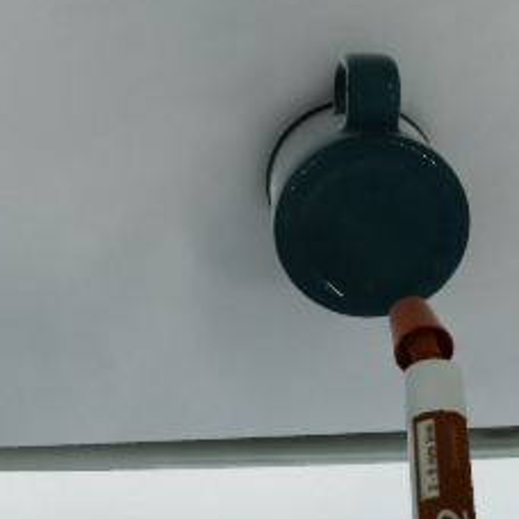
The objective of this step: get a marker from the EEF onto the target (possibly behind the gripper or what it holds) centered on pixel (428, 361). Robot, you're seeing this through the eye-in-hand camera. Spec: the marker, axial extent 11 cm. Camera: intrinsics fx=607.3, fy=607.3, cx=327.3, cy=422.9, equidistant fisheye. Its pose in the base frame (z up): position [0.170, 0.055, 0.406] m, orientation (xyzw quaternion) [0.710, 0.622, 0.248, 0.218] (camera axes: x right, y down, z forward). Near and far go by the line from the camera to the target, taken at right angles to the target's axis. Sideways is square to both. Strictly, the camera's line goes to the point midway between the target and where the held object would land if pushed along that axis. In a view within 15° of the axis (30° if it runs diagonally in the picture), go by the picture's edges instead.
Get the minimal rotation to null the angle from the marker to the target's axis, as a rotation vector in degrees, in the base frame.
[-7, -24, 0]

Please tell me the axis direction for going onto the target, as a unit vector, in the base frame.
[0.00, 0.00, -1.00]

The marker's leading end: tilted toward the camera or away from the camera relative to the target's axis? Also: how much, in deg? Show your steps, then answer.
If it were straight, the marker would be seen about 37° from end-on
It's seen about 59° from end-on
Its tail end leans 59 - 37 = 22° away from the camera, so its leading end points toward the camera
Answer: 22° toward

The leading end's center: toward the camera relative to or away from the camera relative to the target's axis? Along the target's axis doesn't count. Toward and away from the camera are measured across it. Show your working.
Leading end at [432, 373], target at [428, 361]
Gap along the axis ≈ 4.6 mm
Pushed straight on, it lands at [428, 365]
Its miss has a component of 4.1 px away from the camera
Scale that way ≈ 2.73 px/mm
Offset = 4.1 / 2.73 = 1.5 mm
Answer: Away

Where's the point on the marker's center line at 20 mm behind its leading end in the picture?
[438, 435]

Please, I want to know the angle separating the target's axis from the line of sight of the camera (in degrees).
35

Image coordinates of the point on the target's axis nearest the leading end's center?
[431, 369]
